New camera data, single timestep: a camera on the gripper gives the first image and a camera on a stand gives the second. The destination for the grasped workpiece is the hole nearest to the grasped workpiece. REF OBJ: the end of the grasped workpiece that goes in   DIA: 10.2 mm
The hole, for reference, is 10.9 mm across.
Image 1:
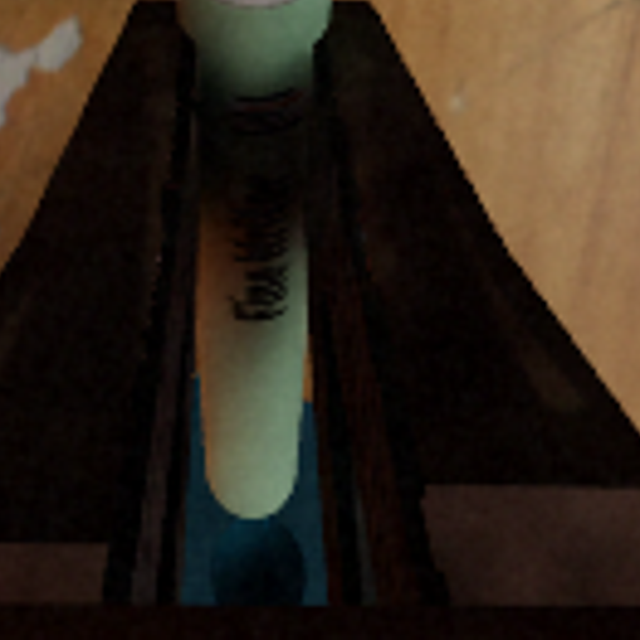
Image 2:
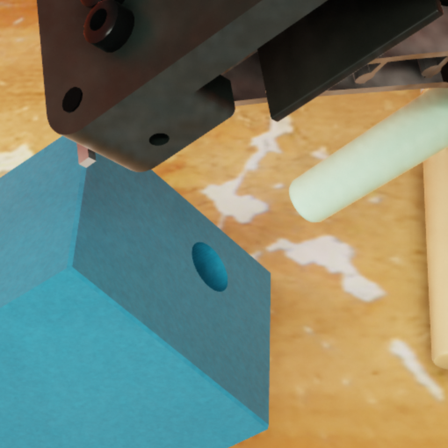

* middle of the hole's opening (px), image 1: (258, 572)
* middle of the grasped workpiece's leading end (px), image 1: (251, 468)
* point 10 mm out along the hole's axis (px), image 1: (258, 524)
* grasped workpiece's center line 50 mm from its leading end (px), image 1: (252, 178)
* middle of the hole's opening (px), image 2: (209, 266)
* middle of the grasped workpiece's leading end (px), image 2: (303, 203)
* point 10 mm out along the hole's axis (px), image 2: (249, 244)
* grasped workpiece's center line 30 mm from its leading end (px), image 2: (430, 123)
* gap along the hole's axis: 0.0249 m
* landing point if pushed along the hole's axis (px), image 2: (203, 259)
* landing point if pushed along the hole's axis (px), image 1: (250, 594)
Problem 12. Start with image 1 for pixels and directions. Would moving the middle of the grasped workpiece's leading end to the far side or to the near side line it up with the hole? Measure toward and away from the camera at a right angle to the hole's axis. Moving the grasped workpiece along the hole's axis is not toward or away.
far side
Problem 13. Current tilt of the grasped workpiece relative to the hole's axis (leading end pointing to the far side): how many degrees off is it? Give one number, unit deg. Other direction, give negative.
+4
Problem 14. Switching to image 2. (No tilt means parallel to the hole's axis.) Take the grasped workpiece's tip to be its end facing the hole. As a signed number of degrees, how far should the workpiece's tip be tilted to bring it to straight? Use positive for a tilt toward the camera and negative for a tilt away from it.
+3°
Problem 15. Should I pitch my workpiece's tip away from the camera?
No.
